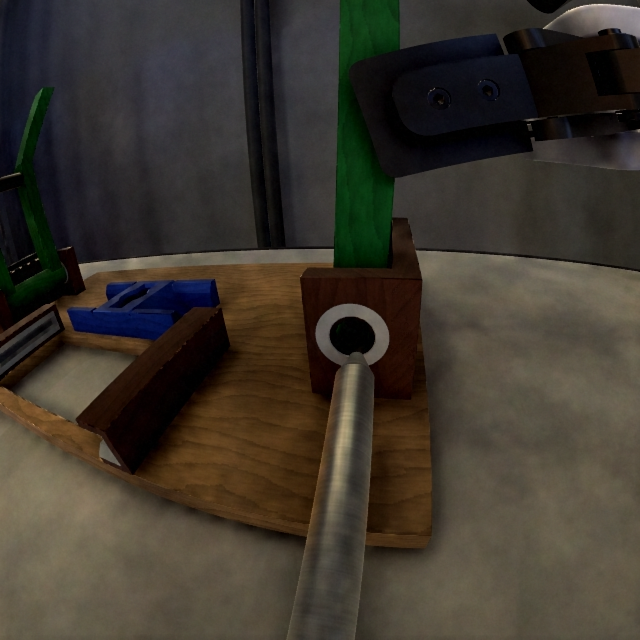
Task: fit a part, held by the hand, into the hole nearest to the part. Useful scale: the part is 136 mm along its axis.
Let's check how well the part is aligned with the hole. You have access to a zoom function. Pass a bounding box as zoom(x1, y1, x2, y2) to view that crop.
zoom(310, 270, 490, 450)
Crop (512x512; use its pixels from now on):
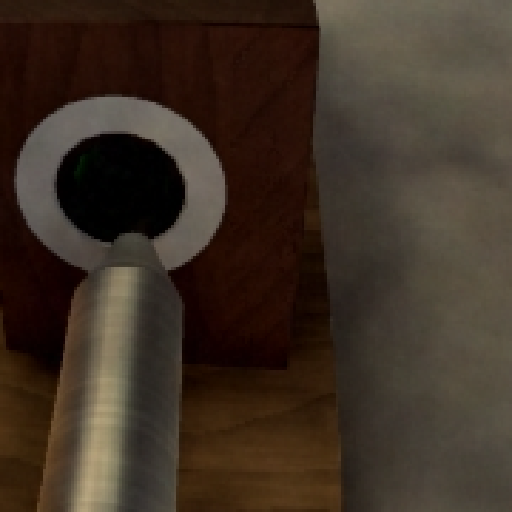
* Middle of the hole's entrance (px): (119, 190)
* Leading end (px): (133, 247)
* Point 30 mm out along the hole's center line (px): (67, 406)
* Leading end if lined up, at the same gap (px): (103, 258)
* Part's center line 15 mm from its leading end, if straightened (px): (110, 362)

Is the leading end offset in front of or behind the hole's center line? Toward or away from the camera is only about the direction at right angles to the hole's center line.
In front

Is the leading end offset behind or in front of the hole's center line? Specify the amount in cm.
0.2 cm in front

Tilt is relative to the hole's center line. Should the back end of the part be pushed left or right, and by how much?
Left, 4°

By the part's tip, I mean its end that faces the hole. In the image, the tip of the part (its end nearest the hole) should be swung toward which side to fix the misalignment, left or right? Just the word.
right

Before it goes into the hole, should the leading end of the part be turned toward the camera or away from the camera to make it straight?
away

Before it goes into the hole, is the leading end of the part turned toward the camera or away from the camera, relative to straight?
toward
